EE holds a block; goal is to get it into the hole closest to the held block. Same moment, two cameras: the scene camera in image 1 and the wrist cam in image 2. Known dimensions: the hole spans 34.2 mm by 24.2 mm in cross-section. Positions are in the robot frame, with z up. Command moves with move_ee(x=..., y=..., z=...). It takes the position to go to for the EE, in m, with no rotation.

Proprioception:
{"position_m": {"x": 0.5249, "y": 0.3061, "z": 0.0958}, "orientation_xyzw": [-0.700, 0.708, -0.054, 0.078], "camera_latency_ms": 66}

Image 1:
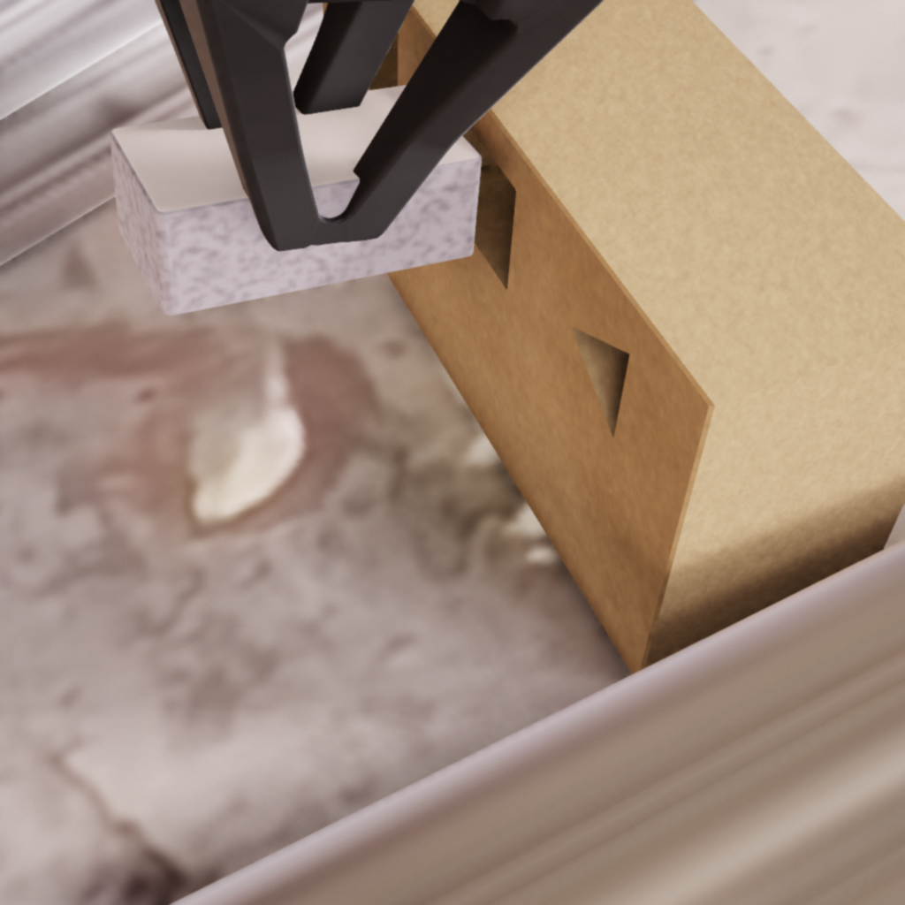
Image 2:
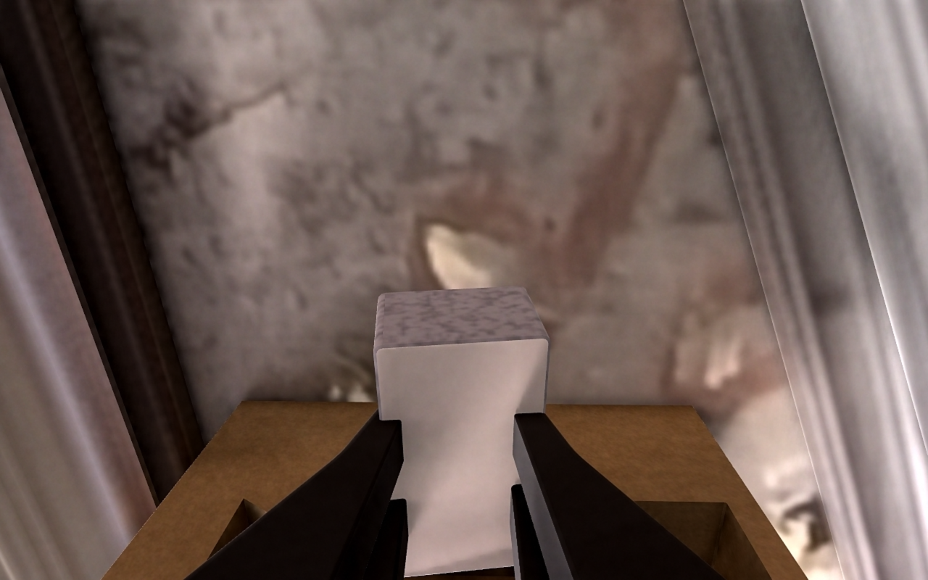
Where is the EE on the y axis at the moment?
0.3061 m
